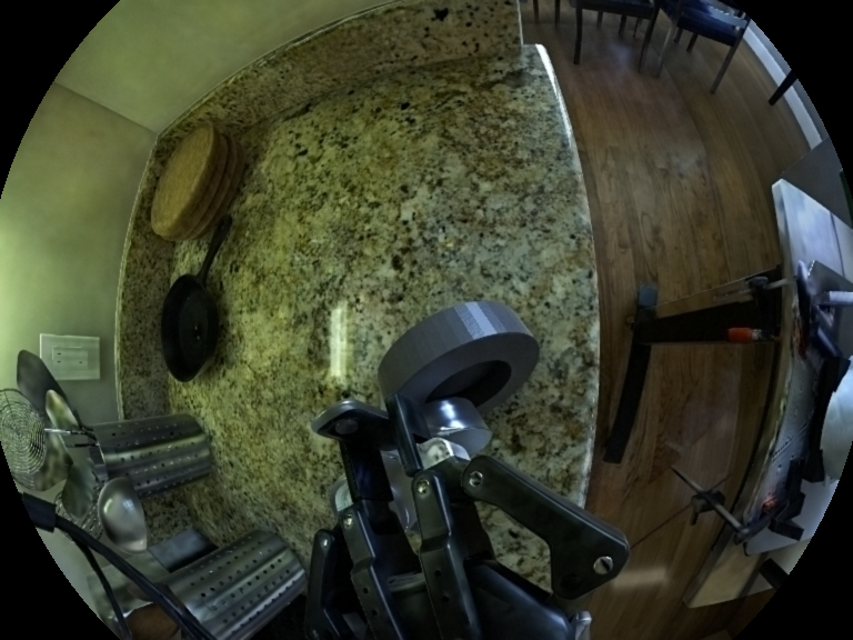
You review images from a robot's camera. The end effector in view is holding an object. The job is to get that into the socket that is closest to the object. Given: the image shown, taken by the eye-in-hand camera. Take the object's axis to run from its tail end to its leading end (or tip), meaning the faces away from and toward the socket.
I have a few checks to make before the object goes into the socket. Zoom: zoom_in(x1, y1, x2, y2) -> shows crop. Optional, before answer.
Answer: zoom_in(290, 280, 550, 540)
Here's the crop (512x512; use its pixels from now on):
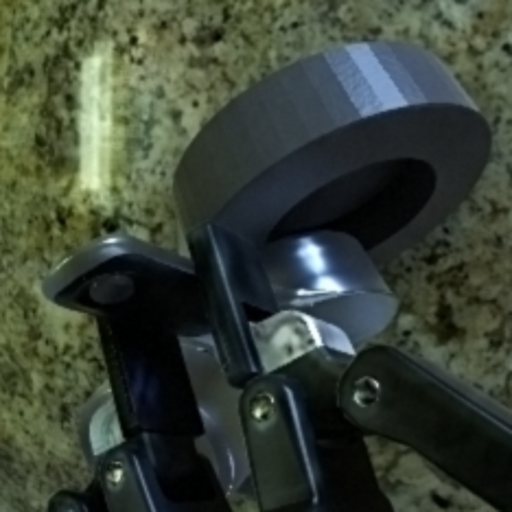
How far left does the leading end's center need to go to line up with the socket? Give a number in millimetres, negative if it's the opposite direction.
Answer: -28.2
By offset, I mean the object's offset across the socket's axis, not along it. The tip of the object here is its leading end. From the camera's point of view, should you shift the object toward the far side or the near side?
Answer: The near side
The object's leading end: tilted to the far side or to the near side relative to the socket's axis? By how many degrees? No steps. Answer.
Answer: Far side, 3.3°
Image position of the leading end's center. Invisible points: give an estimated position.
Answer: (285, 275)
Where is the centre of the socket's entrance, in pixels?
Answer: (353, 220)
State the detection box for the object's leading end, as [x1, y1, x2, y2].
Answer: [208, 227, 358, 314]
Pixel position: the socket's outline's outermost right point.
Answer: (436, 178)
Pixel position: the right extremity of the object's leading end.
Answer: (358, 241)
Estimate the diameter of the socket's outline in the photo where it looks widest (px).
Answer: 191 px
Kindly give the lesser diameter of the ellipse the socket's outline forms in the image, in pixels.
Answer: 78 px
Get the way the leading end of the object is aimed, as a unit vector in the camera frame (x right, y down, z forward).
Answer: [-0.33, -0.65, 0.68]
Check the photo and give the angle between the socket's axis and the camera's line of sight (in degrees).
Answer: 65.8°
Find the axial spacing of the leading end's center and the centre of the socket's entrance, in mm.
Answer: 4.8 mm
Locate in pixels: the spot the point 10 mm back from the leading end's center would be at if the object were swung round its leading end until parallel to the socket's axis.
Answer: (296, 300)
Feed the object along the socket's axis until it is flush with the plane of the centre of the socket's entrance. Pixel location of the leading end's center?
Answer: (280, 263)
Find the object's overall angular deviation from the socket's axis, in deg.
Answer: 3.3°
